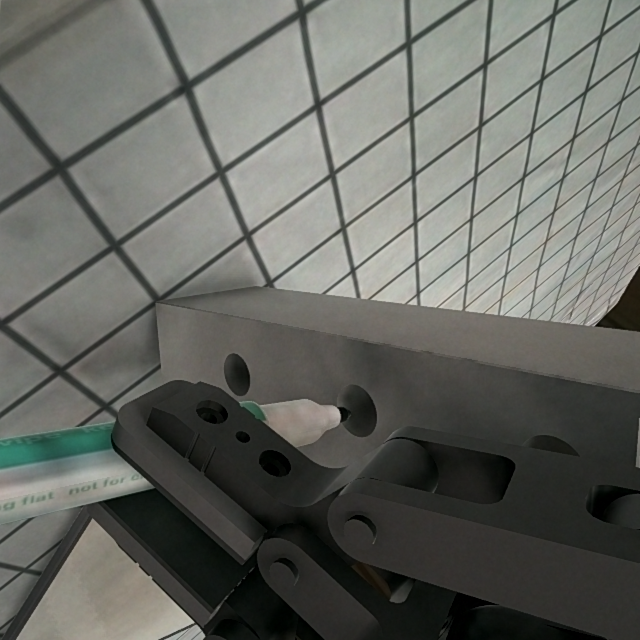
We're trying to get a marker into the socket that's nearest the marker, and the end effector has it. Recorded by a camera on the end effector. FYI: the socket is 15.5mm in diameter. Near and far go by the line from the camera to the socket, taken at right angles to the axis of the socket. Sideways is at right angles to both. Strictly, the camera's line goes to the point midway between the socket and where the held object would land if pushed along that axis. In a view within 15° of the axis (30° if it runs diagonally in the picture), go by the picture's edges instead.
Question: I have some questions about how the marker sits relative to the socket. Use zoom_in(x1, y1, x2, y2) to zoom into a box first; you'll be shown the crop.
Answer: zoom_in(250, 330, 410, 490)
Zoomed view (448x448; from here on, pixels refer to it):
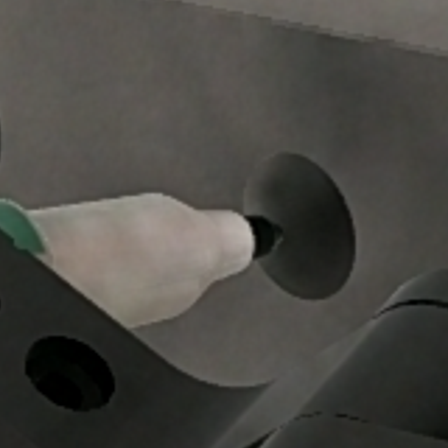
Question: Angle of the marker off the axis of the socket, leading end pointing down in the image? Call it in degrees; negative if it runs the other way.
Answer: 7
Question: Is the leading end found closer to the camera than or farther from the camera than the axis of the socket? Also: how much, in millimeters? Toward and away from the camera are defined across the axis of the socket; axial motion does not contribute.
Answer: Farther, 2.3 mm
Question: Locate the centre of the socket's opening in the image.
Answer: (297, 226)
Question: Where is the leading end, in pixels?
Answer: (279, 231)
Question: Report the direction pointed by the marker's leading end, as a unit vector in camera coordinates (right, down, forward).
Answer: [0.73, -0.03, 0.68]
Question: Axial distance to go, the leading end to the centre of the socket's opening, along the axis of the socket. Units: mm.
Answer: 0.4 mm
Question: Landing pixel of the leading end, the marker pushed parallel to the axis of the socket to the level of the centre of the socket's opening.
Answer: (282, 230)
